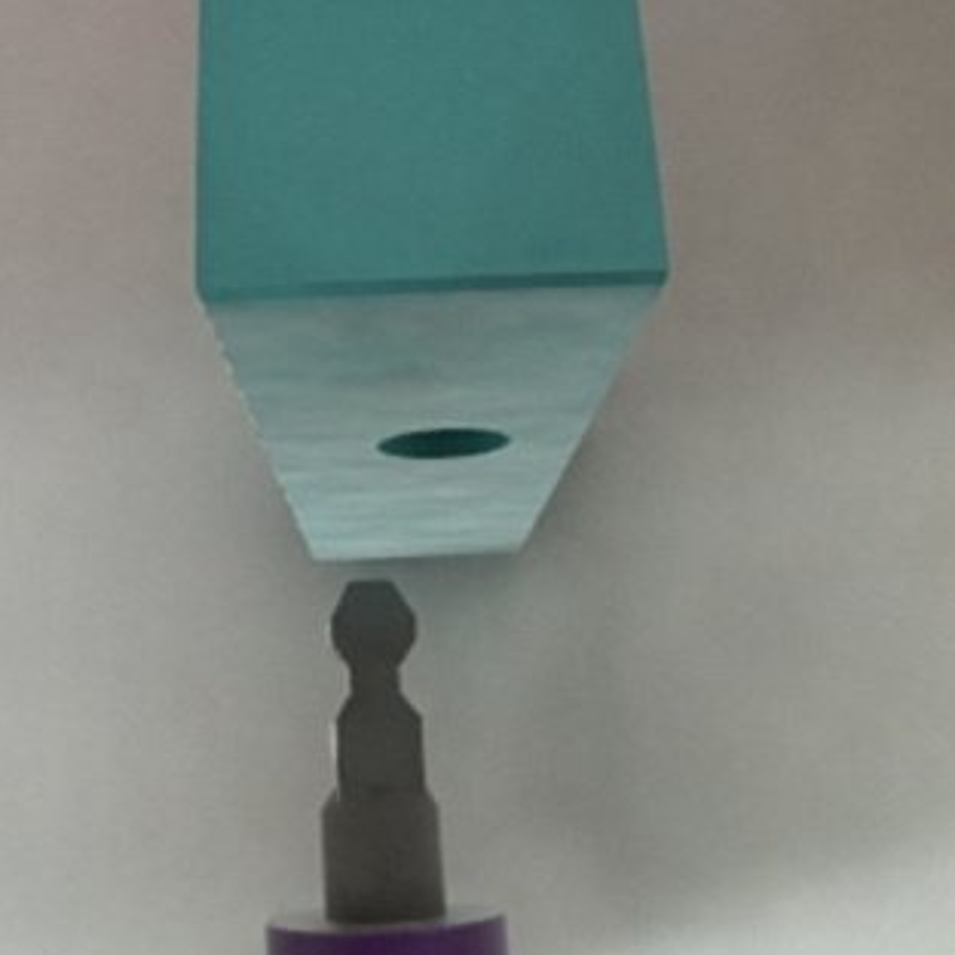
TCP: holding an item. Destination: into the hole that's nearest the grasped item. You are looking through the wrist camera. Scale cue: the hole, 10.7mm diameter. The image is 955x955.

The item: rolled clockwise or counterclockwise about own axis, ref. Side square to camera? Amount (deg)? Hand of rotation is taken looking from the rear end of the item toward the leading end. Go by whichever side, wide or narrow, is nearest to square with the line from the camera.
clockwise, 5 degrees
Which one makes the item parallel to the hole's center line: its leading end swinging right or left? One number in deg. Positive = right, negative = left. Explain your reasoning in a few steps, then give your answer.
Leading end at [368, 581]
20 mm back along its center line: [382, 849]
If it were straight, that would be at [380, 849]
The difference has a component of 1.2 px right
At about 13.62 px/mm, that's 1.2 / 13.62 = 0.1 mm
Its rear end leans asin(0.1 / 20) = 0° that way
Final answer: 0
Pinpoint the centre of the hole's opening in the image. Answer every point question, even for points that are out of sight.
[444, 444]
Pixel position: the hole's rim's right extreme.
[511, 441]
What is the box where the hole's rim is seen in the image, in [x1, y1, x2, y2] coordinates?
[376, 428, 511, 459]
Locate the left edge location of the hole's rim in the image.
[376, 447]
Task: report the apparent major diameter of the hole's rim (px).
135 px
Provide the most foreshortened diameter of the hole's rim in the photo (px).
30 px
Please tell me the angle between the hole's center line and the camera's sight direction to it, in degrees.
77 degrees
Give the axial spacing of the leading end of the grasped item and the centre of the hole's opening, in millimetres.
11.1 mm
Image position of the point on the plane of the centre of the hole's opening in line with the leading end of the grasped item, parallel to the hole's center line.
[362, 437]
